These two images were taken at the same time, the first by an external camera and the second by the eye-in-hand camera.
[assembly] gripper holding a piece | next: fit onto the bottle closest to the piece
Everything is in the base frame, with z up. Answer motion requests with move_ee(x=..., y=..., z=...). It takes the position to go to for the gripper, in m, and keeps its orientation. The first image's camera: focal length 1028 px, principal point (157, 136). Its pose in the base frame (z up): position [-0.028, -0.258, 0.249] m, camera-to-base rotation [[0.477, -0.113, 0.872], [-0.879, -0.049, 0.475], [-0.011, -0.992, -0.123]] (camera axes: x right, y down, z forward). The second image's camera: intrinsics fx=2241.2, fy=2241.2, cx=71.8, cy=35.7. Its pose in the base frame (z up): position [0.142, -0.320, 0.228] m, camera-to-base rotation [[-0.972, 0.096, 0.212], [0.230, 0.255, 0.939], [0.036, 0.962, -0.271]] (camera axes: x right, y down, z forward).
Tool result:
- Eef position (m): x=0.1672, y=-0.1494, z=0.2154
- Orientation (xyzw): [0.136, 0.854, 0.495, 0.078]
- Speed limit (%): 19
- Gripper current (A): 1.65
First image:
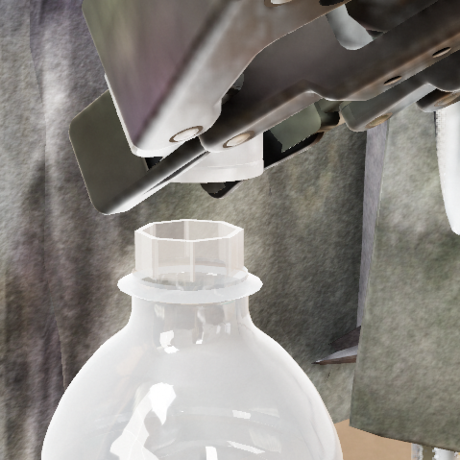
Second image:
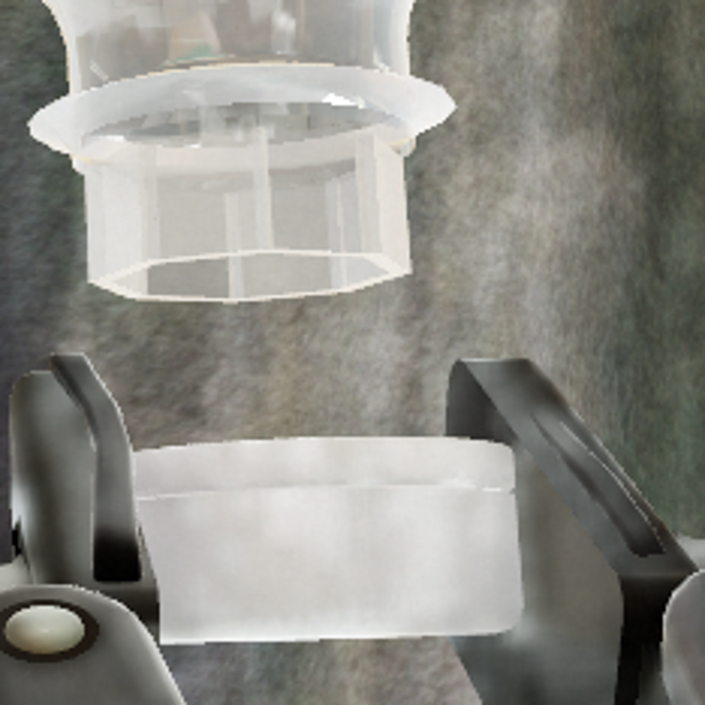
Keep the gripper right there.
move_ee(x=0.1672, y=-0.1494, z=0.2154)
